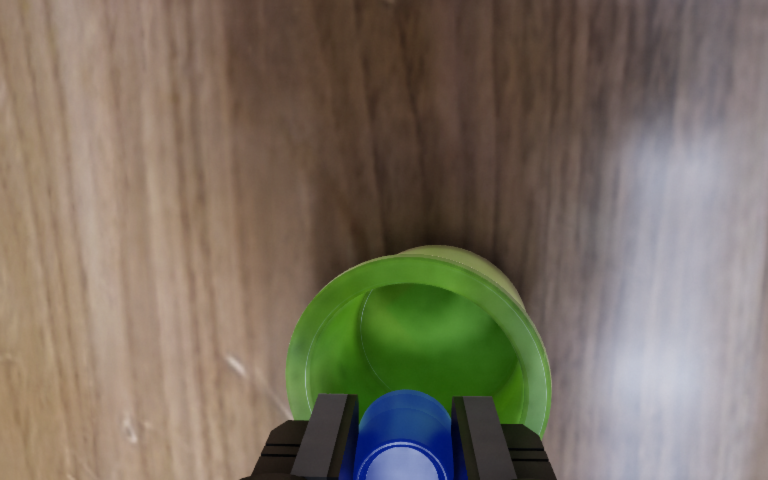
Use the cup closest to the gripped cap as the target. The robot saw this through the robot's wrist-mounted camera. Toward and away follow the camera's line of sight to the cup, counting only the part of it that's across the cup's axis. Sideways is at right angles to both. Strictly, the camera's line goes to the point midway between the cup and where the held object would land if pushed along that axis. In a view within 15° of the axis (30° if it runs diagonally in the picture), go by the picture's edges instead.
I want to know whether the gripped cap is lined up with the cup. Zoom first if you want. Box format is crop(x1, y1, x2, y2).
crop(190, 70, 600, 480)
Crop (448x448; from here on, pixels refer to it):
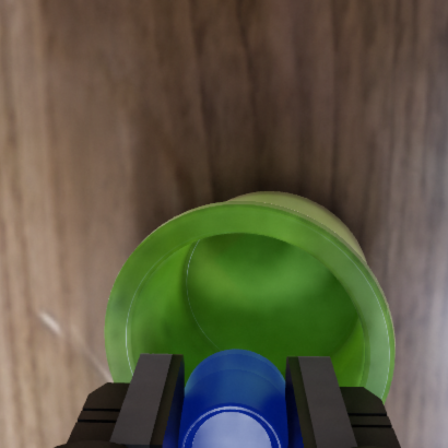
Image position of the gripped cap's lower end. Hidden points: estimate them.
(236, 400)
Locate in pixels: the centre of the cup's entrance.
(244, 348)
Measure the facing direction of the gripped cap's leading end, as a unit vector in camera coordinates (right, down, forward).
[0.05, -0.07, 1.00]
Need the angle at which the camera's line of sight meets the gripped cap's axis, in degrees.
16.6°
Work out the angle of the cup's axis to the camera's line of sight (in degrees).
24.8°
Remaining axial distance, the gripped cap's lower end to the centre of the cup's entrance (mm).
2.6 mm
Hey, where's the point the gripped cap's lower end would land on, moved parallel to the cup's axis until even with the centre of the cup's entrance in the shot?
(239, 394)
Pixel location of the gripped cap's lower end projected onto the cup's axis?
(241, 354)
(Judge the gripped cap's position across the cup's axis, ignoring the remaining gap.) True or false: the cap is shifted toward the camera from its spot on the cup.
False
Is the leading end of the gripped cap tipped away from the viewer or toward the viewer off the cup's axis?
Away
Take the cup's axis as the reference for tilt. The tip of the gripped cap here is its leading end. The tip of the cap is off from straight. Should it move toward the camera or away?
toward
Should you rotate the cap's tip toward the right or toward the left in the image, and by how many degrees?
Toward the right, 4.7°
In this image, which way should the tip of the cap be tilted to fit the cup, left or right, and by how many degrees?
Right, 4.7 degrees
